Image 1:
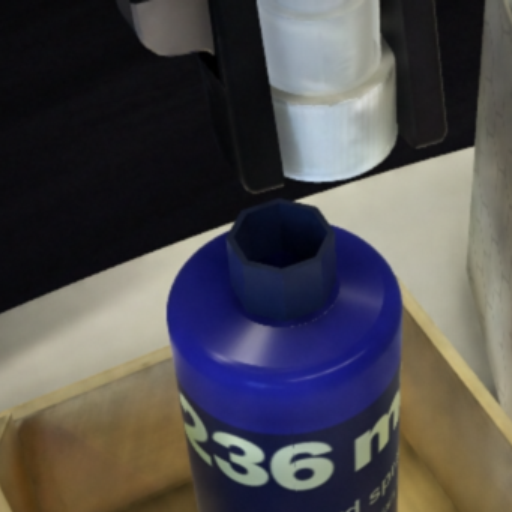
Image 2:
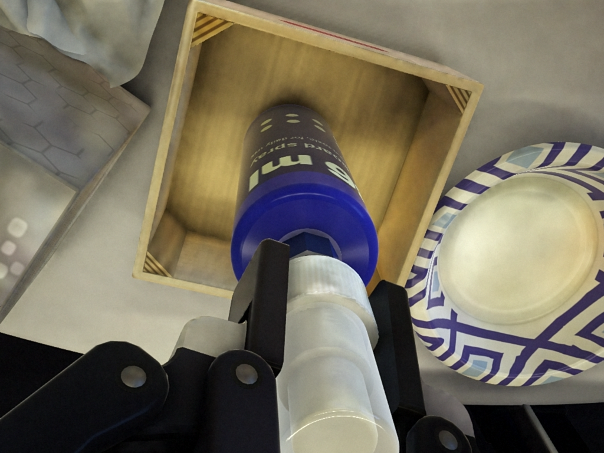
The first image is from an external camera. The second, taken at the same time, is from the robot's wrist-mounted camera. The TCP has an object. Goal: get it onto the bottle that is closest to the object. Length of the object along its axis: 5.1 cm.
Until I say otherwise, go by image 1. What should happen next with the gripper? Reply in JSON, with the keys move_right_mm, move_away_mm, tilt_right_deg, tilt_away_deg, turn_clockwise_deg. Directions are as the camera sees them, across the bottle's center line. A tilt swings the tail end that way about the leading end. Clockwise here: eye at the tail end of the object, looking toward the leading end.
{"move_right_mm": -9.0, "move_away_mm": 7.8, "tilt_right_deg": 1, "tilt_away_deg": 0, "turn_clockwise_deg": 0}
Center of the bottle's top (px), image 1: (280, 234)
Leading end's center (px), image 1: (322, 132)
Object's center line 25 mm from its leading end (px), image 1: (315, 19)
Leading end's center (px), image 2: (312, 304)
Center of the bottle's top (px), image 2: (309, 282)
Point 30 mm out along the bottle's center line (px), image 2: (317, 336)
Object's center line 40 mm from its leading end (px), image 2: (330, 415)
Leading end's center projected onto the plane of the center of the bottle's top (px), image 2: (304, 248)
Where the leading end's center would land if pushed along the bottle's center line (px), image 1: (326, 259)
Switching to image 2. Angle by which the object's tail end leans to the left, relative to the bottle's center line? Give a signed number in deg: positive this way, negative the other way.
-0.7
